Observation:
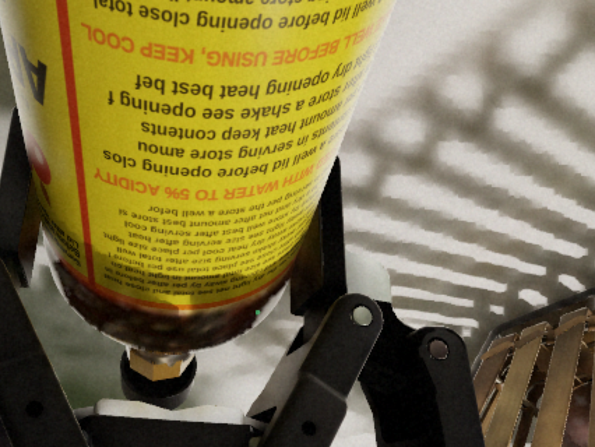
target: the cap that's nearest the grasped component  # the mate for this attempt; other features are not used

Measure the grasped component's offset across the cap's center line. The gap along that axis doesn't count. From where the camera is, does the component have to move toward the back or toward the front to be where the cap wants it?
back
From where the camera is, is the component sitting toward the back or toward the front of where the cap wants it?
front
